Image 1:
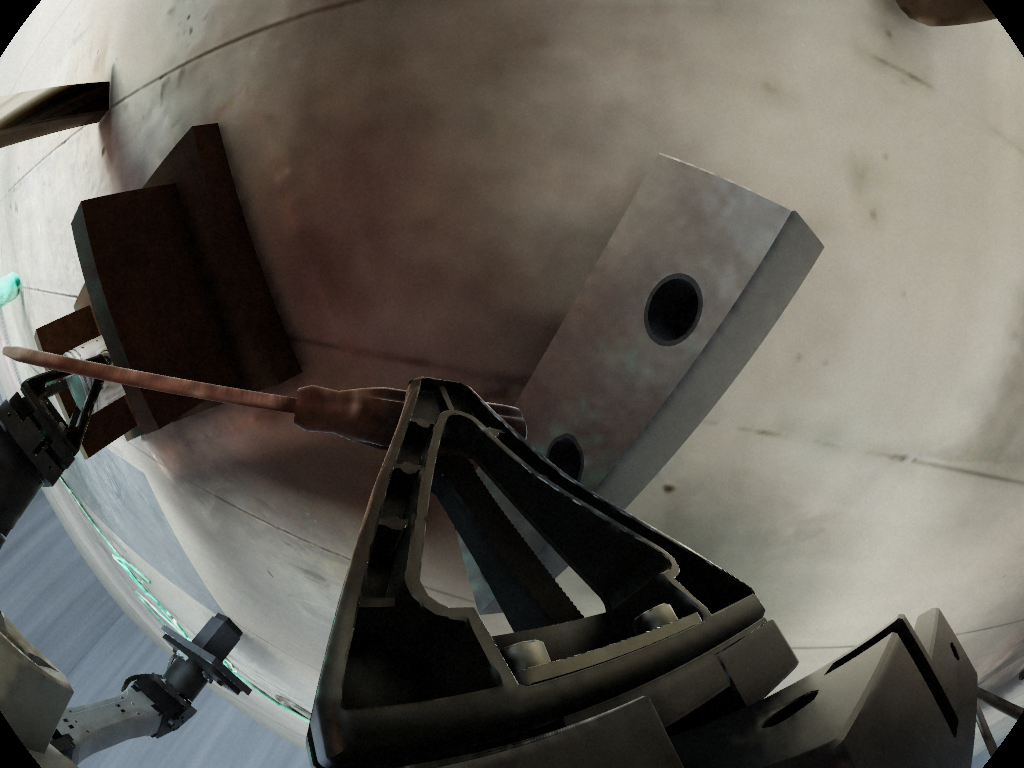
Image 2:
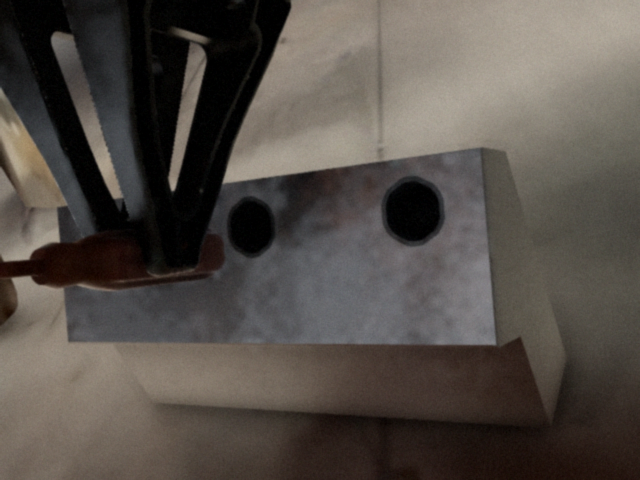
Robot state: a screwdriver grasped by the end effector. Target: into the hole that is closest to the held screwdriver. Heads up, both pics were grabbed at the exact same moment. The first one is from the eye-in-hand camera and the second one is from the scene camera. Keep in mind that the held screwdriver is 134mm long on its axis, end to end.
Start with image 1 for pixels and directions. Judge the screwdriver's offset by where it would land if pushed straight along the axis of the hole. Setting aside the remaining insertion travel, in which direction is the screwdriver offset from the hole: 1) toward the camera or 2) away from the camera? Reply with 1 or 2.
2
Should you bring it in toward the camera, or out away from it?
In toward the camera
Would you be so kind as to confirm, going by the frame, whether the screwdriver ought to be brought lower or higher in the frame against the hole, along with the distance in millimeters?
Lower, 7 mm
